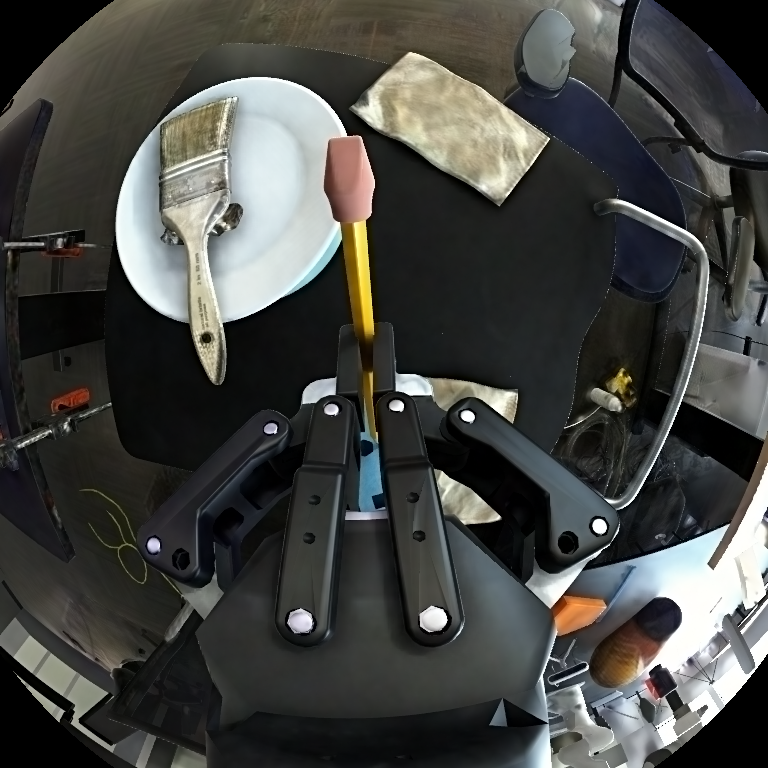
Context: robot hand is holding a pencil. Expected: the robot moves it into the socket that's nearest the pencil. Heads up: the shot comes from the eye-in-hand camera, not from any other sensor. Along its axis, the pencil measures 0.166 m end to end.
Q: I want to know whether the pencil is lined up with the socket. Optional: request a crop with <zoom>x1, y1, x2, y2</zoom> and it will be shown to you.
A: <zoom>330, 400, 430, 500</zoom>
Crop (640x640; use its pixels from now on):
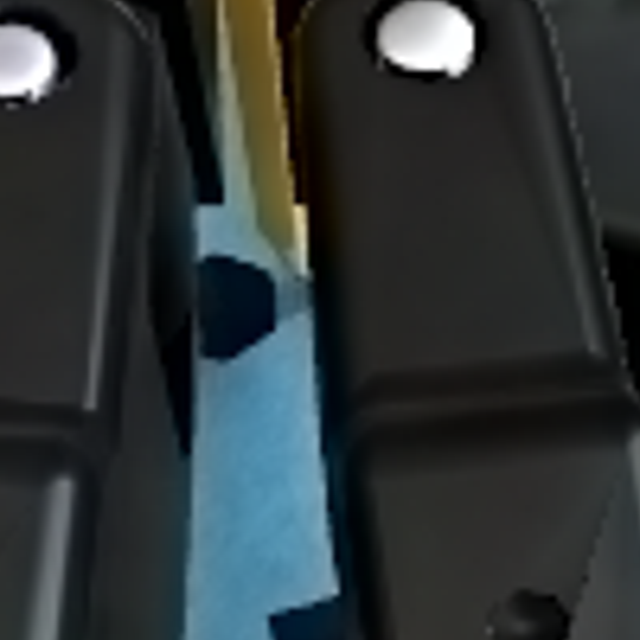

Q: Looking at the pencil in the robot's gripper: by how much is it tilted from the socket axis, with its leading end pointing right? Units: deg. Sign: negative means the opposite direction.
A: 0

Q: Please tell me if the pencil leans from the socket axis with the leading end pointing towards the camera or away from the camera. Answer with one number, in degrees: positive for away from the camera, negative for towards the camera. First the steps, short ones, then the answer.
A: If it were straight, the pencil would be seen about 31° from end-on
It's seen about 25° from end-on
Its rear end leans 31 - 25 = 6° towards the camera, so its leading end points away from the camera
Answer: 6

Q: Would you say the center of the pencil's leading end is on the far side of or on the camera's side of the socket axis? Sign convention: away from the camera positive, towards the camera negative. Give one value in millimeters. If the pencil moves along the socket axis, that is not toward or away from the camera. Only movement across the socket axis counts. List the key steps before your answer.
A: Leading end at (302, 277), socket at (218, 306)
Gap along the axis ≈ 0.4 mm
Pushed straight in, it lands at (302, 279)
Its miss has a component of 12.3 px away from the camera
Scale that way ≈ 8.85 px/mm
Offset = 12.3 / 8.85 = 1.4 mm
Answer: 1.4

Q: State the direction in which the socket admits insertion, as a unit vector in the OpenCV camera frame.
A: [0.05, 0.66, 0.75]

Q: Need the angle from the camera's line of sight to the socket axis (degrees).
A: 31°
